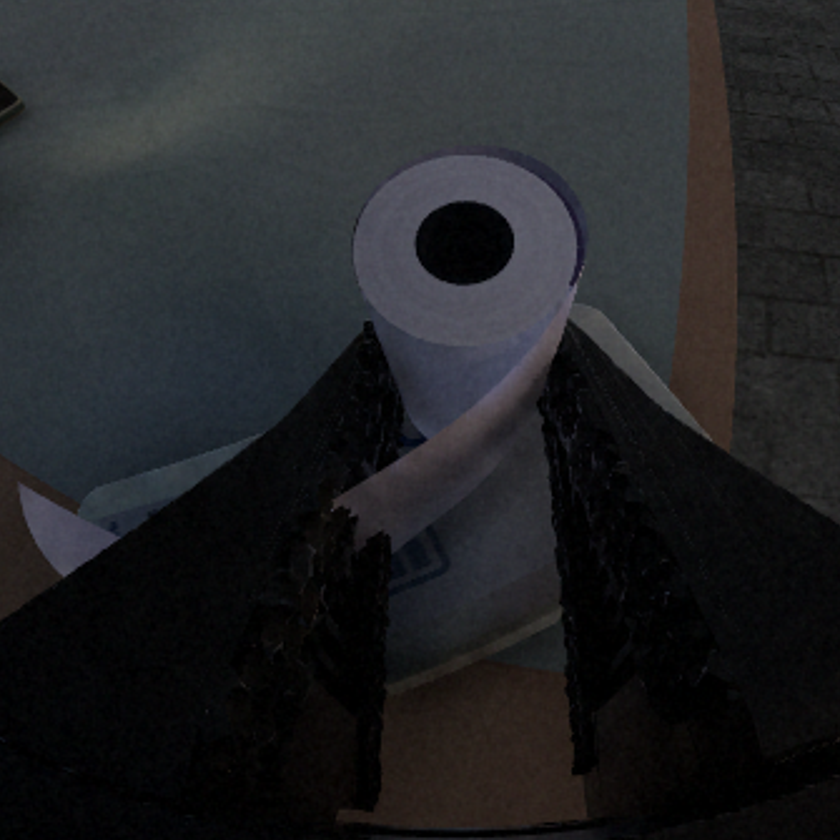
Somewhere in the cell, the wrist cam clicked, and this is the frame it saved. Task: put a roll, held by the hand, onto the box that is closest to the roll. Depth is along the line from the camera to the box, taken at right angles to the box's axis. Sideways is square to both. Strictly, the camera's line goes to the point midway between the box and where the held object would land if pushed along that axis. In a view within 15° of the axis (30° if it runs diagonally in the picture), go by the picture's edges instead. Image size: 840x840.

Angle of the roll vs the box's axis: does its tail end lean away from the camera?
No

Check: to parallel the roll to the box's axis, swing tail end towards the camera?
No

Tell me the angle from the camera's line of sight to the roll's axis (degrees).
12 deg

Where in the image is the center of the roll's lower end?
(389, 483)

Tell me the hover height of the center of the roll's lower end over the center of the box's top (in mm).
13.7 mm

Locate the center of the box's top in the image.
(377, 520)

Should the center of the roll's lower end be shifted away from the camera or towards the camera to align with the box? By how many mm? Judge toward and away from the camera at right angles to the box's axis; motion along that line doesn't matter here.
Towards, 0.4 mm

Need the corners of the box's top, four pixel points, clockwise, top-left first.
(73, 491), (586, 292), (746, 478), (112, 744)

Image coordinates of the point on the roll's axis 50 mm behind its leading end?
(330, 415)

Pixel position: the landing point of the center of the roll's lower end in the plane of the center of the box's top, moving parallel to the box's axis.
(401, 507)
